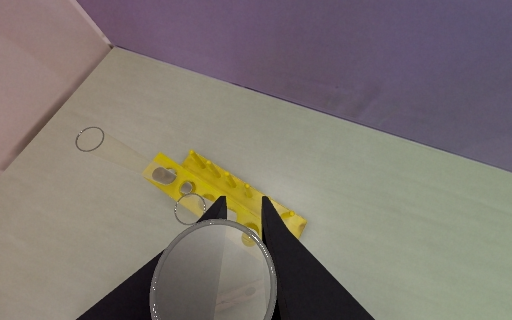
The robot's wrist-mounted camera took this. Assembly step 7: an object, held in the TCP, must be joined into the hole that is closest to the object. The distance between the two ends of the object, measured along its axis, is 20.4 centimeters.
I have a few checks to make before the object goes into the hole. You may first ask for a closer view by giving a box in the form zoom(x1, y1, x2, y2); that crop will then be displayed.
zoom(210, 170, 310, 270)
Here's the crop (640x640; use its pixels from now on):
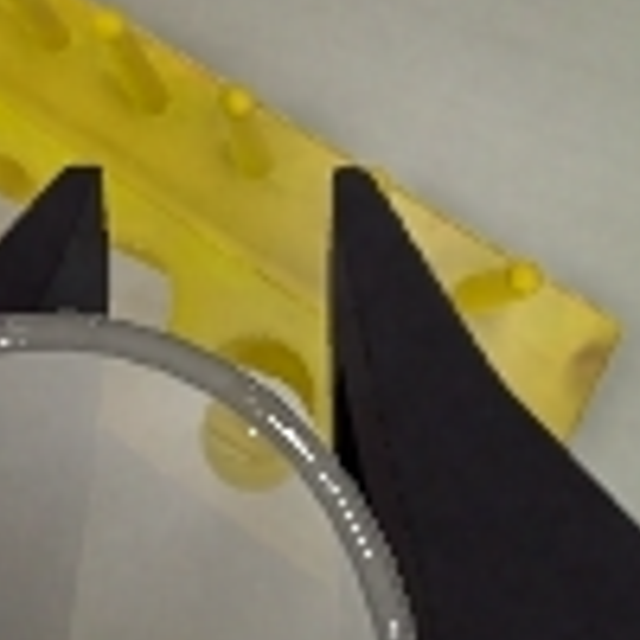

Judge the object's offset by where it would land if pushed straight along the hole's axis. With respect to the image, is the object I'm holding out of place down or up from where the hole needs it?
down

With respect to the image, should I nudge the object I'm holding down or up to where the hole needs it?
up

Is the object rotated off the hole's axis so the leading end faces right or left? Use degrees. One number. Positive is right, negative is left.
0

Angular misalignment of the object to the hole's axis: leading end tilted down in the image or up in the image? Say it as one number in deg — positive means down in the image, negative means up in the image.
+1

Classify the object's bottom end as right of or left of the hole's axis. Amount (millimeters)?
Right, 0.2 mm

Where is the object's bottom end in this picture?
[256, 431]

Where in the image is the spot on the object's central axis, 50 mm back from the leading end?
[246, 443]

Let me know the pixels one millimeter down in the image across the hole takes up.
5.7

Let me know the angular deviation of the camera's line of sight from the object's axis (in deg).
2 deg

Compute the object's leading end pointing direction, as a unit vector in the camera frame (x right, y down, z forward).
[0.00, 0.35, 0.94]

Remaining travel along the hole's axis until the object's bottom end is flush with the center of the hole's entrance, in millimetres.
Hard to tell from nearly end-on: probably 0 to 8 mm. A side view would help.

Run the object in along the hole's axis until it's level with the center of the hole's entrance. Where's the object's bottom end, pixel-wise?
[257, 430]

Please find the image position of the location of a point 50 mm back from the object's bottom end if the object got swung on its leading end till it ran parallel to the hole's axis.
[245, 446]
